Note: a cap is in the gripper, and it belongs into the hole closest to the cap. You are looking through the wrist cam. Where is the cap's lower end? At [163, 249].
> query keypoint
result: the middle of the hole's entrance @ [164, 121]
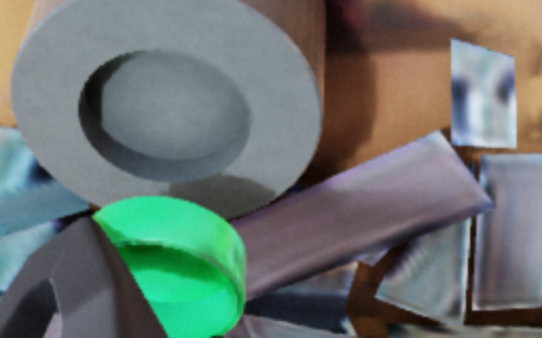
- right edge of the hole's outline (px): [249, 136]
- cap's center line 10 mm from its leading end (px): [156, 294]
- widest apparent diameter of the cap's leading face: 166 px
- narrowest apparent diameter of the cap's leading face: 107 px
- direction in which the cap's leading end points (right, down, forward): [0.12, -0.78, 0.61]
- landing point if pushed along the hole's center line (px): [176, 170]
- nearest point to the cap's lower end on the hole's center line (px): [149, 201]
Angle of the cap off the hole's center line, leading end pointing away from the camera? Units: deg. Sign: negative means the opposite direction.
0
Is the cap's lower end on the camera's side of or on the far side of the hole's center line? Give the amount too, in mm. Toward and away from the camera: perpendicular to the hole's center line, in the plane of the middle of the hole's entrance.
far side, 11.8 mm
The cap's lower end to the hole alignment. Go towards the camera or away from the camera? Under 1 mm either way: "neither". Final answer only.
towards
